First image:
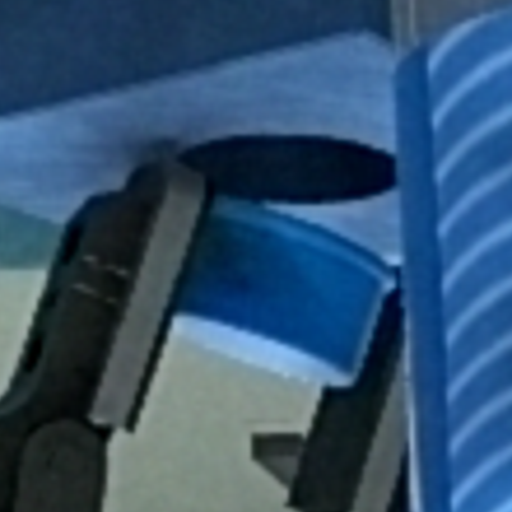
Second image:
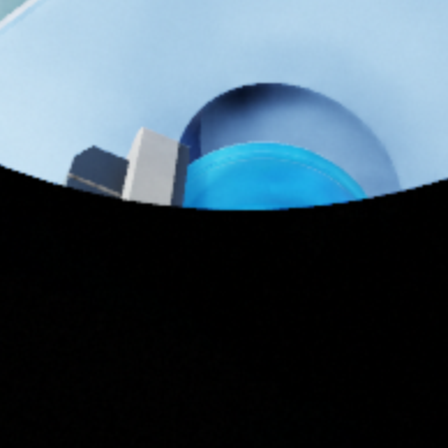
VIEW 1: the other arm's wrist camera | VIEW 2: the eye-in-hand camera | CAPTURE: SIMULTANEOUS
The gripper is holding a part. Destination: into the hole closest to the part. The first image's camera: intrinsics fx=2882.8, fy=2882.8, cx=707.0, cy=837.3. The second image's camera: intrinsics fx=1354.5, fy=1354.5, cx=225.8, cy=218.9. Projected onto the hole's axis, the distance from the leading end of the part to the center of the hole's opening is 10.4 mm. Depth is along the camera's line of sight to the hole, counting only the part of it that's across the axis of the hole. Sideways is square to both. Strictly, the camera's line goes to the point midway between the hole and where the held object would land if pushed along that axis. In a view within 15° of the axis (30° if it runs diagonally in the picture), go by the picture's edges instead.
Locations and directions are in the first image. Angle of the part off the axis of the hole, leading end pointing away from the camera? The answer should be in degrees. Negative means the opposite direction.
-3
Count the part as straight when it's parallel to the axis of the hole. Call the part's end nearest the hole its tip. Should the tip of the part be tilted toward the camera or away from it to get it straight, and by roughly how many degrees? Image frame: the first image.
Away from the camera, 3°
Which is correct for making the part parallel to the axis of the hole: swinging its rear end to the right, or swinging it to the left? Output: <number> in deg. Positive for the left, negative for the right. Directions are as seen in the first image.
-18
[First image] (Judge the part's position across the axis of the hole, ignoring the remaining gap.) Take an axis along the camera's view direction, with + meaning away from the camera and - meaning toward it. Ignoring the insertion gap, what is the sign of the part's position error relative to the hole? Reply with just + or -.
-
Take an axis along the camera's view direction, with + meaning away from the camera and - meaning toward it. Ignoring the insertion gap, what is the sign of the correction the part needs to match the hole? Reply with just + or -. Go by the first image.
+
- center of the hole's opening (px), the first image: (291, 170)
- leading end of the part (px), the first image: (291, 235)
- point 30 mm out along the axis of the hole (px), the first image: (291, 374)
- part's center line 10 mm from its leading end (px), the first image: (269, 300)
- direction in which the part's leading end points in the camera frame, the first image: [0.30, -0.95, 0.06]
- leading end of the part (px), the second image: (263, 247)
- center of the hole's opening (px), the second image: (285, 192)
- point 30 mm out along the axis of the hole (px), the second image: (216, 309)
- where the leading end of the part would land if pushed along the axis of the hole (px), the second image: (285, 209)
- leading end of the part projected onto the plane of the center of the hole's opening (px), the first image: (291, 164)
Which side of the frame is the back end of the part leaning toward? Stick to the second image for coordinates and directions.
Right
